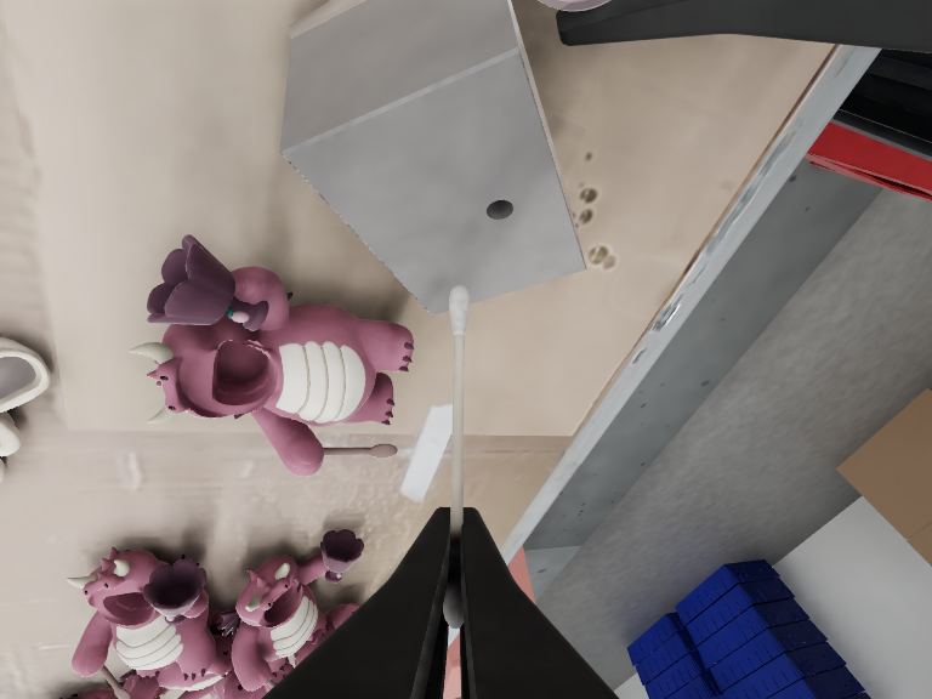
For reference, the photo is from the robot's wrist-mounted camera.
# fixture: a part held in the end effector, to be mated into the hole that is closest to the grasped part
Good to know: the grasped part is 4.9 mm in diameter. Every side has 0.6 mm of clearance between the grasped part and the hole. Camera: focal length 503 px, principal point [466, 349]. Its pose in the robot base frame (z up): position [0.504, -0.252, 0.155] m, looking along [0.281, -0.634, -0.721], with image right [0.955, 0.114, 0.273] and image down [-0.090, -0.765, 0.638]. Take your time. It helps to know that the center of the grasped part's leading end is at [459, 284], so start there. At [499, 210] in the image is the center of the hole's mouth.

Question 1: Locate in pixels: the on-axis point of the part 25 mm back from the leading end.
[458, 381]

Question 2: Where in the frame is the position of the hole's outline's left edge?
[486, 212]

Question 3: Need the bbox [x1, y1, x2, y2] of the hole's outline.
[486, 199, 513, 219]

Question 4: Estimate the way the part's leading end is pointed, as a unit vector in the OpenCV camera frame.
[0.00, -0.91, 0.42]

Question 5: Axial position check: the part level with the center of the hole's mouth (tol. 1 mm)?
No

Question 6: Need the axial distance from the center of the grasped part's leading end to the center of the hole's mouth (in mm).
9.5

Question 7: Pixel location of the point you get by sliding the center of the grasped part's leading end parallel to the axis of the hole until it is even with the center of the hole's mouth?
[456, 253]

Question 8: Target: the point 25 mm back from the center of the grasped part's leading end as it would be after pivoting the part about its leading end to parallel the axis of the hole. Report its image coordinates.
[470, 378]

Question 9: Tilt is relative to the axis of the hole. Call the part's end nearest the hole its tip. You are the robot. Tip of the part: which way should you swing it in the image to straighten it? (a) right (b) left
b

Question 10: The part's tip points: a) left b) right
b

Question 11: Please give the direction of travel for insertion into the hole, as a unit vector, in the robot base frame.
[0.11, 0.37, -0.92]

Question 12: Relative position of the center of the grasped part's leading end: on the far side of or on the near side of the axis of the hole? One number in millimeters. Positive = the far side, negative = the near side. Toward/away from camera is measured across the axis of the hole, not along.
+13.0

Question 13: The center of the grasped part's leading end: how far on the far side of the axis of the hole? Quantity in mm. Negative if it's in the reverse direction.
+13.0

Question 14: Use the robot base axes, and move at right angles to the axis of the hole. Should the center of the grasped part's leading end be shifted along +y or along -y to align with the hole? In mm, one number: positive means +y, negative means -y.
+14.6

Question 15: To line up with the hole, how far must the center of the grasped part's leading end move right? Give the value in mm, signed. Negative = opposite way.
+11.7

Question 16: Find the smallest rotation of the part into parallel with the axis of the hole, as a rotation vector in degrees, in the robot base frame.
[-4, 5, 2]

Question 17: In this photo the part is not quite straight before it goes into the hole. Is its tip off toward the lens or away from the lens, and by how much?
Toward the lens, 2.1°

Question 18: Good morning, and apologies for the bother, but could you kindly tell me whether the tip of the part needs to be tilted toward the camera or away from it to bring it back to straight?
Away
